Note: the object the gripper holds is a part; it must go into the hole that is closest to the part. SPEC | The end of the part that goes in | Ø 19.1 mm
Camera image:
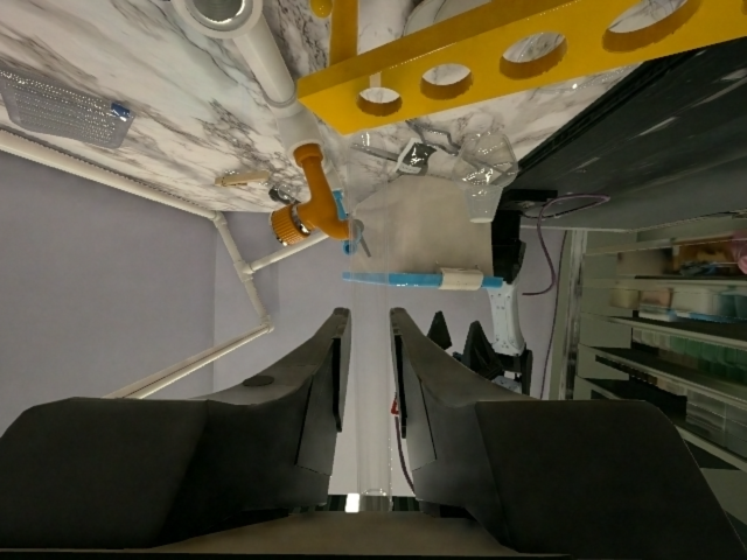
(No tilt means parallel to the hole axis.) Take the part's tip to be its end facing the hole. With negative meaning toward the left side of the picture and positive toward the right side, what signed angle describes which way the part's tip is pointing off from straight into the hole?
-3.8°

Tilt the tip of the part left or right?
Right

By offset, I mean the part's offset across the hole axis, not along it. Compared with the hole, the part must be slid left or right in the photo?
Right

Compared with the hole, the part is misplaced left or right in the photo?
Left

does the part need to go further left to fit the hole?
no

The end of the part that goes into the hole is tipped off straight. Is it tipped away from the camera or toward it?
toward

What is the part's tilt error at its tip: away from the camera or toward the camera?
The tip is off by 5.5° toward the camera.
